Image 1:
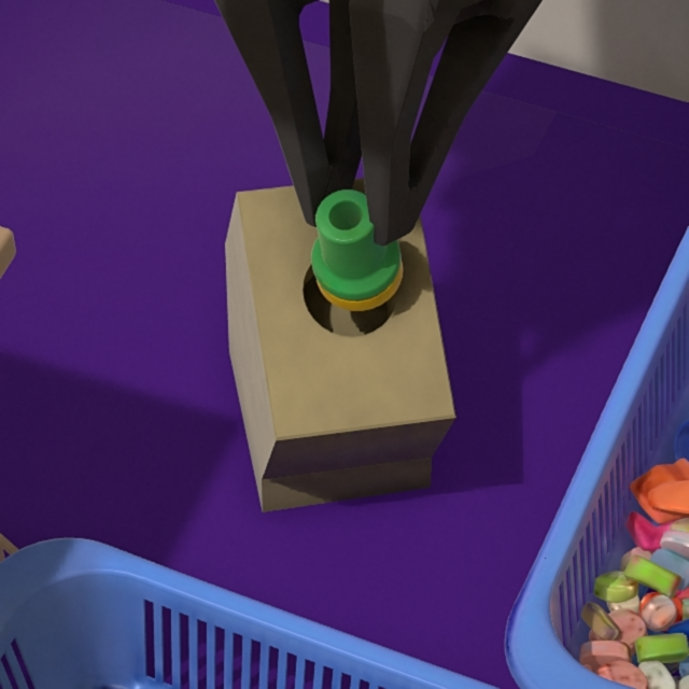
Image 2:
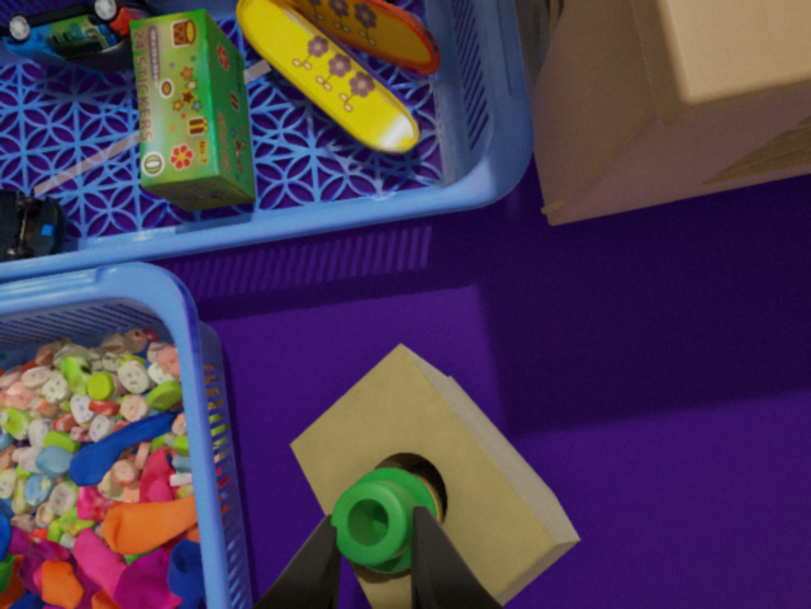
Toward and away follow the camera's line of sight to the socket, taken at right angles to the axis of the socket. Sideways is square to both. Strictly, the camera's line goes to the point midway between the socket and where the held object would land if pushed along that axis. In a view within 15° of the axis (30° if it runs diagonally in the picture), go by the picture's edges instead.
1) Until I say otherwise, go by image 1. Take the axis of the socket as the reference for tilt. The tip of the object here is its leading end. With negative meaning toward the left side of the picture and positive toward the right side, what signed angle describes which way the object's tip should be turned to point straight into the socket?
-16°

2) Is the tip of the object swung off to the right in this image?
Yes.

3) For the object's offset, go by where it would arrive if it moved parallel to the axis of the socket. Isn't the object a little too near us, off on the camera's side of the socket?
No

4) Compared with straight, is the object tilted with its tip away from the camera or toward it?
It's tilted with its tip toward the camera.

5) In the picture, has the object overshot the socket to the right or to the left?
It has overshot to the right.

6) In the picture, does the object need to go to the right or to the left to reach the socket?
It needs to go to the left.
